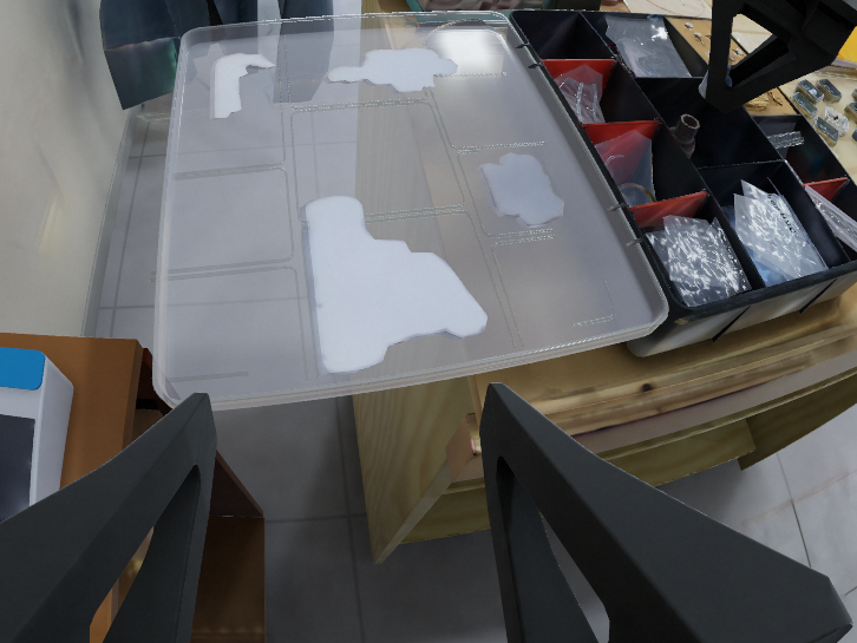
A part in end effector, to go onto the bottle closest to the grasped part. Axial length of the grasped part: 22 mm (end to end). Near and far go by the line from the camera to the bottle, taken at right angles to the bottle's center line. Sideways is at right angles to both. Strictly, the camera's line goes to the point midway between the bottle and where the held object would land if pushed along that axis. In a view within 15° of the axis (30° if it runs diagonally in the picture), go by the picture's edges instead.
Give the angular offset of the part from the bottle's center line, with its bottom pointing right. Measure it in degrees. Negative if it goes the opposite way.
+1
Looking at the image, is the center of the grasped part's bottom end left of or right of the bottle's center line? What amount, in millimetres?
right, 4 mm
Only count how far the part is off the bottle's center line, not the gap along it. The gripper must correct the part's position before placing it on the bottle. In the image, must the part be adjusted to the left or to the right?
To the left
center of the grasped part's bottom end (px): (711, 94)
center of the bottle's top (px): (690, 121)
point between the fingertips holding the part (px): (716, 96)
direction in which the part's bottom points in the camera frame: [0.02, 0.60, 0.80]
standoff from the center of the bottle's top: 22 mm
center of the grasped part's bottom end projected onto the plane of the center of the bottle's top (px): (696, 123)
